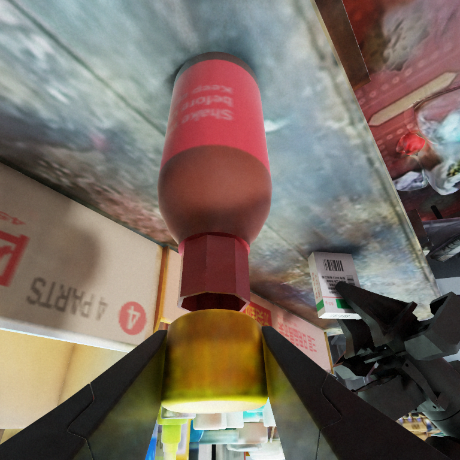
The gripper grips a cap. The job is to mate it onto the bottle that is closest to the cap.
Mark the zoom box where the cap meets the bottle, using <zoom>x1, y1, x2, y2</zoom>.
<zoom>100, 260, 300, 460</zoom>
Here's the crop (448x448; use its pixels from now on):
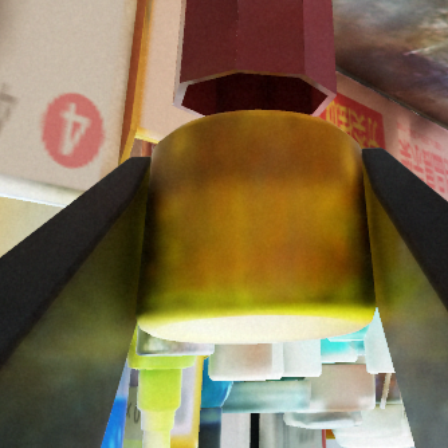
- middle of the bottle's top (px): (253, 100)
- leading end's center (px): (257, 145)
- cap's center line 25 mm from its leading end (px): (256, 319)
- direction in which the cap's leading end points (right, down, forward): [-0.03, -0.79, 0.61]
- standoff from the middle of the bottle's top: 7.8 mm
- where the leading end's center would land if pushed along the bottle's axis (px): (258, 100)
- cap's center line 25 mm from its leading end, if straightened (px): (255, 320)
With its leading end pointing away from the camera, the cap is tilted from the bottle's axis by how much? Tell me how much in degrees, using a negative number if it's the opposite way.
4
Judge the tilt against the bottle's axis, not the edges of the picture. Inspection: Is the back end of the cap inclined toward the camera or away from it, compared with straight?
The back end is inclined 4° toward the camera.
